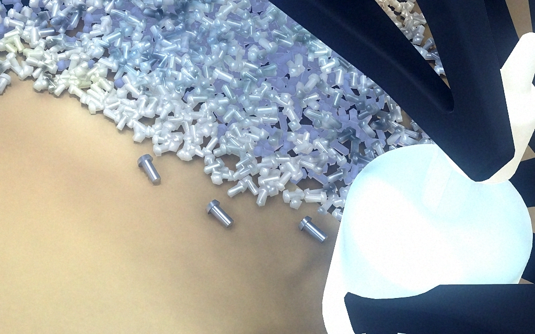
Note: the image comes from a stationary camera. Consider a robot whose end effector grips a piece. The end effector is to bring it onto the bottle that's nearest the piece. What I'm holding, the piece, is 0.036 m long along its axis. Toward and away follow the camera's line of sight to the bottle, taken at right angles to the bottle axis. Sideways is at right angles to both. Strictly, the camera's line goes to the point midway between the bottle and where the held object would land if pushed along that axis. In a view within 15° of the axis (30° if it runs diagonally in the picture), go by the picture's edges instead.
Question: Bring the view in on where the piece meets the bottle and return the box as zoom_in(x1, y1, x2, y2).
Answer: zoom_in(285, 0, 535, 250)
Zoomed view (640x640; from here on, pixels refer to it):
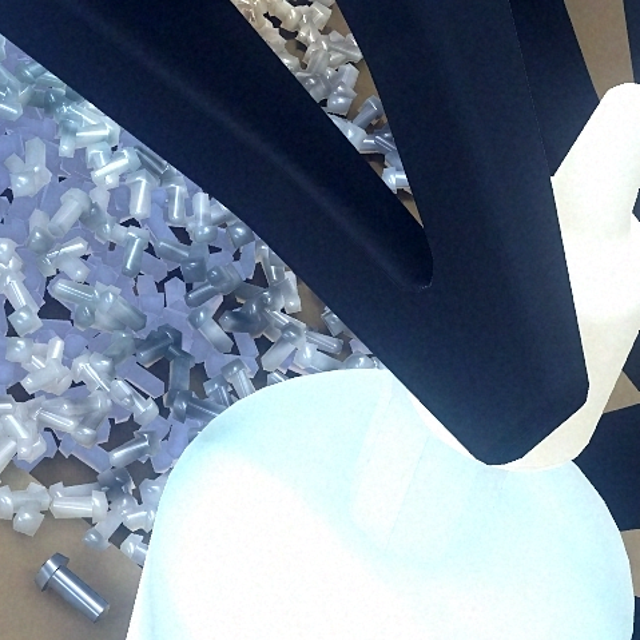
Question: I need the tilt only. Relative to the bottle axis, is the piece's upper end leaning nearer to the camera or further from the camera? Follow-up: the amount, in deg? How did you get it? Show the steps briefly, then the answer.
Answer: Leading end at (500, 396)
30 mm back along its center line: (622, 155)
If it were straight, that would be at (590, 164)
The difference has a component of 20.5 px further from the camera
At about 8.74 px/mm, that's 20.5 / 8.74 = 2.3 mm
Its upper end leans asin(2.3 / 30) = 4° that way, so its leading end points nearer to the camera
=> further, 4°
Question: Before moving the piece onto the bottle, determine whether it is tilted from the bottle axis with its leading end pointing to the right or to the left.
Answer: left
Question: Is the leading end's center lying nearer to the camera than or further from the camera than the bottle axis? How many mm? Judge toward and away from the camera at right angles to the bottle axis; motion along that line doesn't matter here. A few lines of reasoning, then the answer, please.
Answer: Leading end at (500, 396), bottle at (461, 389)
Gap along the axis ≈ 1.9 mm
Pushed straight on, it lands at (495, 409)
Its miss has a component of 7.1 px nearer to the camera
Scale that way ≈ 8.58 px/mm
Offset = 7.1 / 8.58 = 0.8 mm
=> nearer, 0.8 mm
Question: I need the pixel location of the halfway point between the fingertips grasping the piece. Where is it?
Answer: (632, 413)
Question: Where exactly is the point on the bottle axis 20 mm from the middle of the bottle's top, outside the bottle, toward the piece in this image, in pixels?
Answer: (517, 239)
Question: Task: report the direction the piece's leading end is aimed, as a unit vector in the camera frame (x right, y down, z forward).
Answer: [-0.22, 0.64, 0.74]
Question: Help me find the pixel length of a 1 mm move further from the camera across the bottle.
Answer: 8.6
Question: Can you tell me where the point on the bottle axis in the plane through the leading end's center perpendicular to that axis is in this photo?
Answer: (466, 375)
